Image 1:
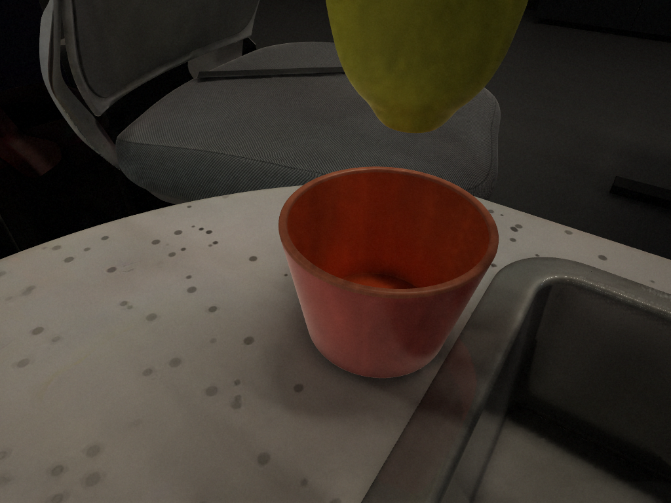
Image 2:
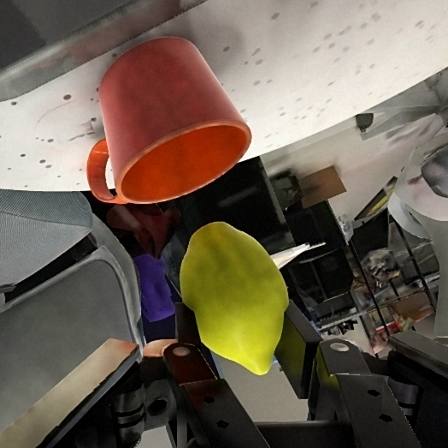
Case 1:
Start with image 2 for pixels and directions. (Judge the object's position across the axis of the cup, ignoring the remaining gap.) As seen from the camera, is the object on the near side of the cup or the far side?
near
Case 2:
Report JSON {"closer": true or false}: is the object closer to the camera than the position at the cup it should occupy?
{"closer": true}
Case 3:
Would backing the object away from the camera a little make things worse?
No
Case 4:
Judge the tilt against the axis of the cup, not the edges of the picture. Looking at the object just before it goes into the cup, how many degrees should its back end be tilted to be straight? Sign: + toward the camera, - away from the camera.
+4°
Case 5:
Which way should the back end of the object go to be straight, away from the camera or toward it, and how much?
Toward the camera, 4 degrees.
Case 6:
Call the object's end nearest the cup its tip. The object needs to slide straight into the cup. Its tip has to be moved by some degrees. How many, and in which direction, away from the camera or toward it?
4 degrees, away from the camera.
